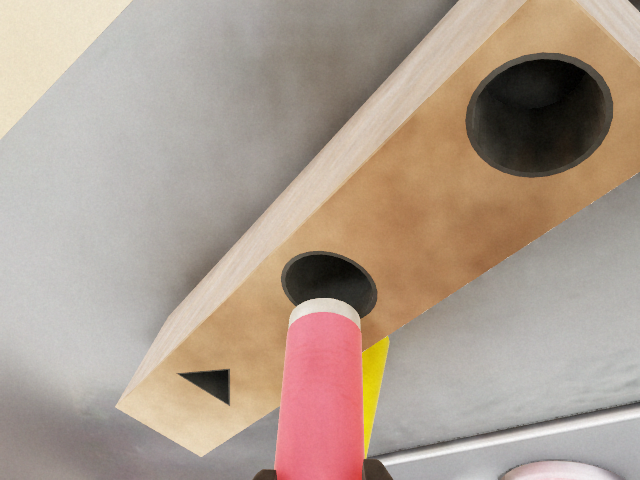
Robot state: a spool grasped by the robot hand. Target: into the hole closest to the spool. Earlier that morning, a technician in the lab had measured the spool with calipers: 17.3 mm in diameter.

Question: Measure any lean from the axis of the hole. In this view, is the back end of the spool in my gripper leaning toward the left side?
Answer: No

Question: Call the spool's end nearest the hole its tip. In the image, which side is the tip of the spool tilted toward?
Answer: Left

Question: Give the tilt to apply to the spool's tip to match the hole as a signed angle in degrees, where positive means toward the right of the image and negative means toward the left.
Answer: +11.9°

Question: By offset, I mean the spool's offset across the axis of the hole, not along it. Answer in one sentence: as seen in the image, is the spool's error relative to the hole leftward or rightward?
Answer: Its error is rightward.

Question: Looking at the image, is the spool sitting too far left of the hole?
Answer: No

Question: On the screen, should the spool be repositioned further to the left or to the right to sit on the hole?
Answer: It should be repositioned further to the left.

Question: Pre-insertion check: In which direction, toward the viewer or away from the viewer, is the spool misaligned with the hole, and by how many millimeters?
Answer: Away from the viewer, 6.2 mm

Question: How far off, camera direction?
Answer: 6.2 mm too far from the camera.

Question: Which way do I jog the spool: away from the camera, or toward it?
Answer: toward
